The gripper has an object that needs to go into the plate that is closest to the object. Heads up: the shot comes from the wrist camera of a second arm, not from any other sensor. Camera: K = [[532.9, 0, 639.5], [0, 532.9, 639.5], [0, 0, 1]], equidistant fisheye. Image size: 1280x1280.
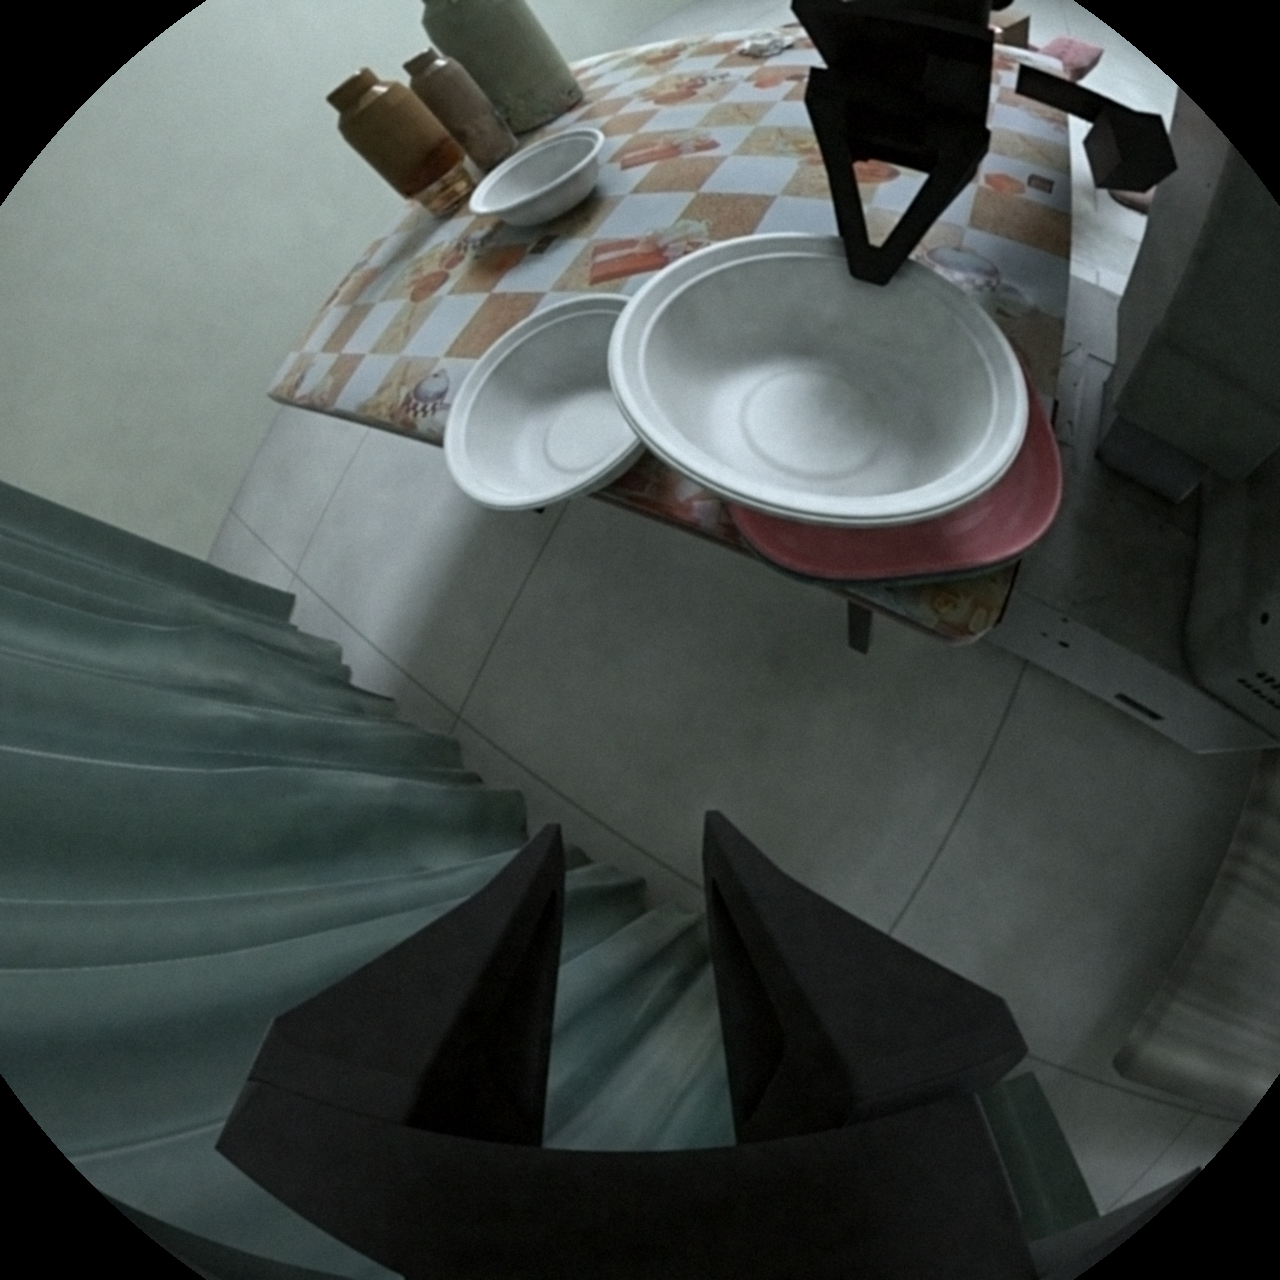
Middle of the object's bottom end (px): x=815, y=419
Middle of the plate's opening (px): x=883, y=408
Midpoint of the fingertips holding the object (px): x=865, y=282
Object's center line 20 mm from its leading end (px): x=819, y=384
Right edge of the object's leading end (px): x=914, y=430
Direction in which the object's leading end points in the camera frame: [0.19, 0.29, 0.94]
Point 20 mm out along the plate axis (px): x=883, y=378
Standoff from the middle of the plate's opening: 15.5 mm
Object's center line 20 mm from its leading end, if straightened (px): x=809, y=387
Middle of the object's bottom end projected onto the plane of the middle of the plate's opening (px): x=819, y=441
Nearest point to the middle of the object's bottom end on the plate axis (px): x=883, y=385
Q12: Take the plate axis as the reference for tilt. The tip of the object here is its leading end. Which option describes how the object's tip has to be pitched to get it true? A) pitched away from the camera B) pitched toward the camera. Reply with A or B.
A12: A
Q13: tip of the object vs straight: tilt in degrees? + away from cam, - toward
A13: -5°
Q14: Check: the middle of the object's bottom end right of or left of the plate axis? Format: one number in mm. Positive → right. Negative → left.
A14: -27.5
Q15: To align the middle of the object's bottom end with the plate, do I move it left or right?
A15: Right
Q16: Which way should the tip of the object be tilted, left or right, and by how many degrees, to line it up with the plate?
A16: Right, 11 degrees
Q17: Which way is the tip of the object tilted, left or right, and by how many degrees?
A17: Left, 11 degrees
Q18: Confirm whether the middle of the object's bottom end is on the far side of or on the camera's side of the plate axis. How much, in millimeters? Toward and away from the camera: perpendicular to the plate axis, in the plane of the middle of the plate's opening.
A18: 16.1 mm to the camera's side
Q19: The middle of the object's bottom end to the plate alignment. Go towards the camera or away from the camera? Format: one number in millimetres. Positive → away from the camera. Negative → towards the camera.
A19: 16.1
